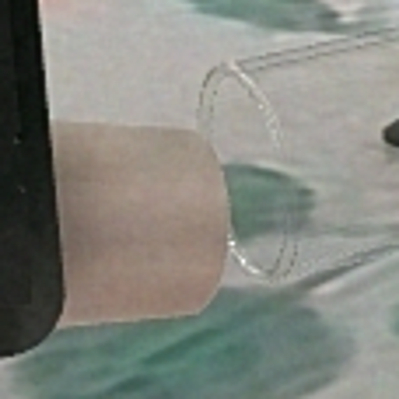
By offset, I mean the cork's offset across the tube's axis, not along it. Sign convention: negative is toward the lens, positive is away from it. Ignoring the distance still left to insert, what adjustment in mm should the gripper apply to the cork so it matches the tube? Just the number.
5.5

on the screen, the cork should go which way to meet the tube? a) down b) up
b

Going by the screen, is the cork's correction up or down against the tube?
The correction is up on the screen.

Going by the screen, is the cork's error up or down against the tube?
The error is down on the screen.

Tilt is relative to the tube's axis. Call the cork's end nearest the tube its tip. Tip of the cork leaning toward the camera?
No

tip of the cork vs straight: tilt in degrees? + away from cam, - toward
+5°

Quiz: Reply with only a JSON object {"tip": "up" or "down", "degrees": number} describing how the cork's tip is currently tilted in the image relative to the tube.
{"tip": "down", "degrees": 11}

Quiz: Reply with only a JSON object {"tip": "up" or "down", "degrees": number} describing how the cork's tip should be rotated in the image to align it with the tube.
{"tip": "up", "degrees": 11}

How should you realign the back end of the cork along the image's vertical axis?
Tilt it down
